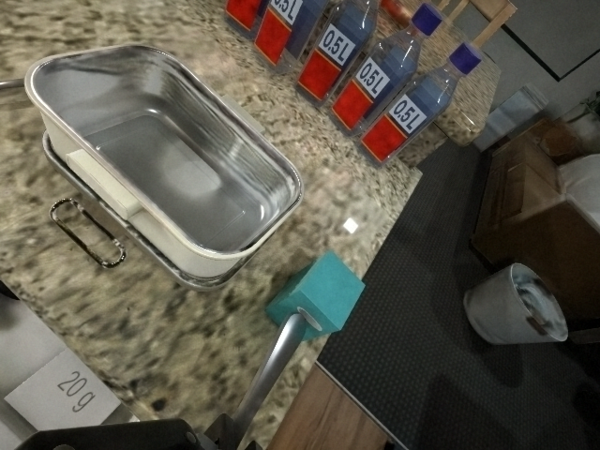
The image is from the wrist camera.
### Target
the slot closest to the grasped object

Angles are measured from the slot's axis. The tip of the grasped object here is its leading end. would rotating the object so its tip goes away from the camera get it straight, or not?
no
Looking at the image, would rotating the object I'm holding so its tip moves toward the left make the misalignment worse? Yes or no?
Yes
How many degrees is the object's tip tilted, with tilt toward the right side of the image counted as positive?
-3.8°
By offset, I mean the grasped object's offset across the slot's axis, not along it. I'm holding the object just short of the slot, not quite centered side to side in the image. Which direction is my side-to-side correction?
Rightward.
